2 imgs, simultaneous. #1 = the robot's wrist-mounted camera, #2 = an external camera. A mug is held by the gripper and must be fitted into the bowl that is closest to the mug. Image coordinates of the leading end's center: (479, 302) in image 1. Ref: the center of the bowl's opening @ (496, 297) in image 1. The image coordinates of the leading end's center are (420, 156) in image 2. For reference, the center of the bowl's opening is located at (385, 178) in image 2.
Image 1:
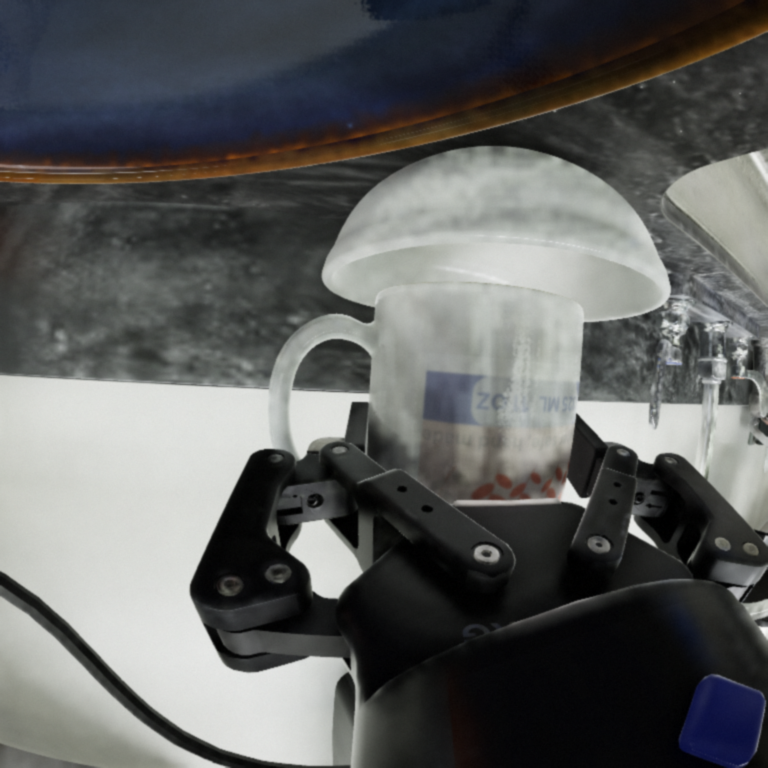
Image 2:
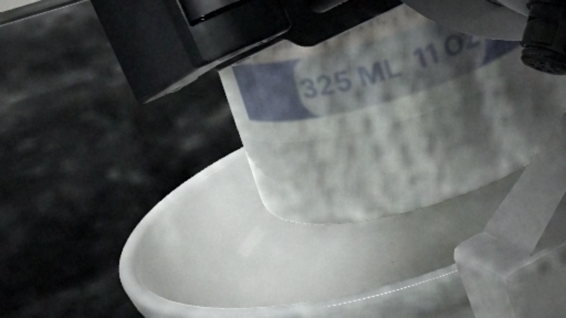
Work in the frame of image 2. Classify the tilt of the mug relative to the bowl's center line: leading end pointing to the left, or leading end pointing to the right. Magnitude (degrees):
0°

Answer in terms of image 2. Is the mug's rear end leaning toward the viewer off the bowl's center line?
no

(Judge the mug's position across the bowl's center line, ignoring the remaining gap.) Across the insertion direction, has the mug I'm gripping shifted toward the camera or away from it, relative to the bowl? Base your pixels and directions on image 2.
It has shifted toward the camera.
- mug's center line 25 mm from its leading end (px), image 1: (475, 365)
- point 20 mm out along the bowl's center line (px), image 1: (494, 345)
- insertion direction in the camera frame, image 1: [0.06, -1.00, -0.03]
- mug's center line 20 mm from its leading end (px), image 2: (397, 82)
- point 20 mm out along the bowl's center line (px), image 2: (362, 106)
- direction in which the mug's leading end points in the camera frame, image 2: [0.30, 0.91, 0.28]
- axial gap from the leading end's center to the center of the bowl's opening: 4 mm
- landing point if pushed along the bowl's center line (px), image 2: (425, 170)
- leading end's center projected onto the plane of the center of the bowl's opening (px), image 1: (480, 292)
